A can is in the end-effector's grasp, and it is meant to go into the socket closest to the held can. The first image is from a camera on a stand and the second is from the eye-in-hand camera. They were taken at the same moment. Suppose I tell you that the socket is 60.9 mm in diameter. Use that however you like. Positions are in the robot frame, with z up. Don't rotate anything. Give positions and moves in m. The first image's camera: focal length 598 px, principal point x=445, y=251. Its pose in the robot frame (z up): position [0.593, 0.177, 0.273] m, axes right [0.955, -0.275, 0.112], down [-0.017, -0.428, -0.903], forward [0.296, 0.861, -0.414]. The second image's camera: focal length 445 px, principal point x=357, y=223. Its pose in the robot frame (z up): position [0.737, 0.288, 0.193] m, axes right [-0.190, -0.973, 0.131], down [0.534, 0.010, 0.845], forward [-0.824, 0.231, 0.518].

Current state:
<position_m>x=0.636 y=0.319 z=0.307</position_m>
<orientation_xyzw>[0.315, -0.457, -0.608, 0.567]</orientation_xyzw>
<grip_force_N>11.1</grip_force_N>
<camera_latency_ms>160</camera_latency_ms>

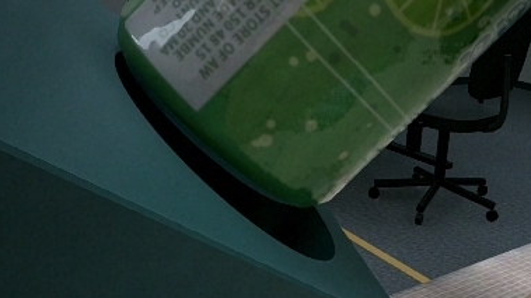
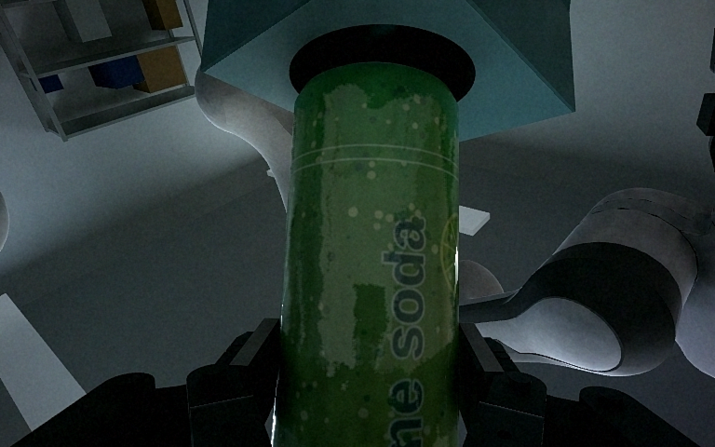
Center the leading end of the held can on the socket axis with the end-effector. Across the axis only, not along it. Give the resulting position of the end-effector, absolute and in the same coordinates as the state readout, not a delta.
x=0.641 y=0.316 z=0.302
